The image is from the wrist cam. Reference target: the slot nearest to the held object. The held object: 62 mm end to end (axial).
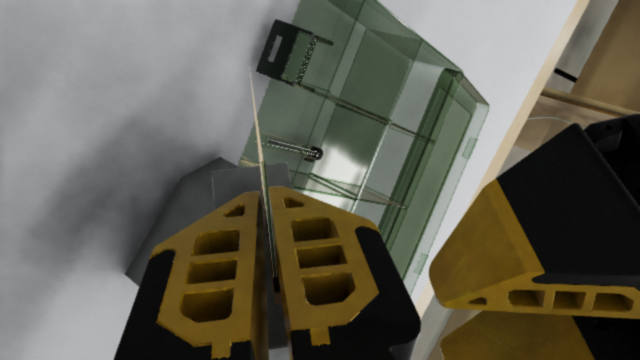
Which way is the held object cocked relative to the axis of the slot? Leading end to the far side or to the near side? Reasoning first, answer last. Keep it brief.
If it were straight, the held object would be seen about 22° from end-on
It's seen about 33° from end-on
Its back end leans 33 - 22 = 11° to the far side, so its leading end points to the near side
Answer: Near side

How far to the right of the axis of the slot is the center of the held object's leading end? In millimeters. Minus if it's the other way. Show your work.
Leading end at (269, 231), slot at (271, 238)
Gap along the axis ≈ 8.0 mm
Pushed straight in, it lands at (270, 239)
Its miss has a component of 1.5 px left
Scale that way ≈ 2.7 px/mm
Offset = 1.5 / 2.7 = 0.6 mm
Answer: -0.6

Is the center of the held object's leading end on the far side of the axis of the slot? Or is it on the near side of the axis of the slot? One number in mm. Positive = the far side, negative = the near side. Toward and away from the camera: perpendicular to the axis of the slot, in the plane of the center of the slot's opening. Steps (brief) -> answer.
Leading end at (269, 231), slot at (271, 238)
Gap along the axis ≈ 8.0 mm
Pushed straight in, it lands at (270, 239)
Its miss has a component of 0.2 px to the near side
Scale that way ≈ 2.52 px/mm
Offset = 0.2 / 2.52 = 0.1 mm
Answer: -0.1
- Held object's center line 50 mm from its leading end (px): (259, 135)
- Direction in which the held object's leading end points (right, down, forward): [-0.02, 0.62, 0.78]
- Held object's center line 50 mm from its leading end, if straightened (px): (261, 163)
